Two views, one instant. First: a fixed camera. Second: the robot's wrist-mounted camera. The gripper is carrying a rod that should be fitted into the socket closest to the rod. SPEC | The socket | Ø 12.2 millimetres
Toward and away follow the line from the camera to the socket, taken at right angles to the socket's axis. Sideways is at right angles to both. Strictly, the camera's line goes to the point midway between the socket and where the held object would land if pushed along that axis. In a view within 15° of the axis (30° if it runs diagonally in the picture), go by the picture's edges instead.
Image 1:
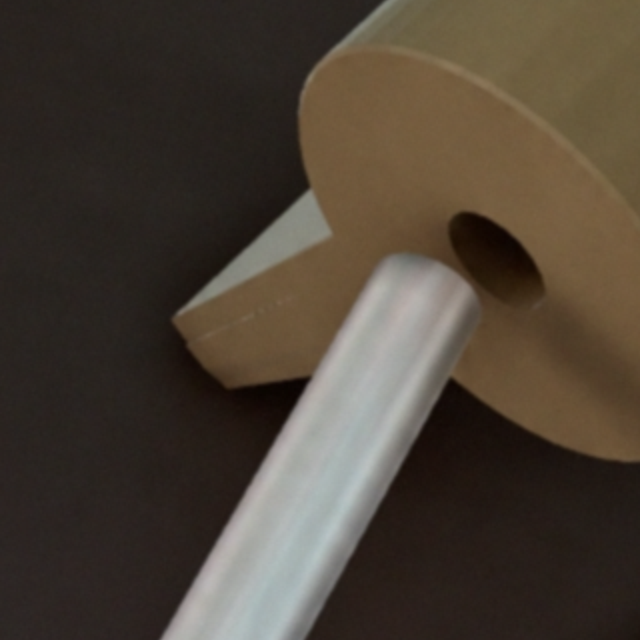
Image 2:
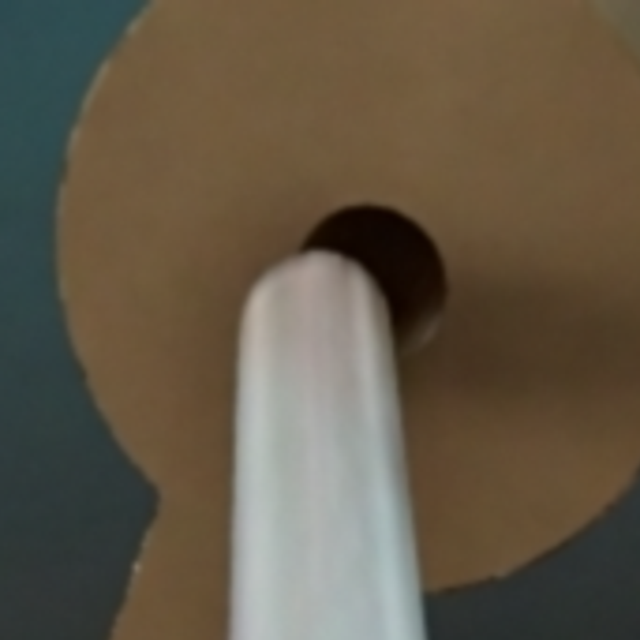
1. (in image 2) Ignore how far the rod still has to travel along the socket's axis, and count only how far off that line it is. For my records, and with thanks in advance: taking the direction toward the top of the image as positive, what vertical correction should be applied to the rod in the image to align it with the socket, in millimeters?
+1 mm
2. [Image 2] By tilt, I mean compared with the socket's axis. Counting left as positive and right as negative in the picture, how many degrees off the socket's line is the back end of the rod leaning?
-15°
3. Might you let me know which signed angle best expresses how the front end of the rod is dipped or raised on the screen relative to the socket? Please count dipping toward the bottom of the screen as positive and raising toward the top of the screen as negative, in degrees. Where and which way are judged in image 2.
+6°
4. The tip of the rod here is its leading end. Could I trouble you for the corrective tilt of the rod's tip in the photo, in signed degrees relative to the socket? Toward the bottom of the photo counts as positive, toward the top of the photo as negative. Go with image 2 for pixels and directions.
-6°
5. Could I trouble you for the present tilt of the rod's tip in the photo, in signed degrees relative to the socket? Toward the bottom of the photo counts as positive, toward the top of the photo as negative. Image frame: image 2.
+6°
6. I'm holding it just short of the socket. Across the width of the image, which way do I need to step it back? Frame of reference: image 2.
To the right.
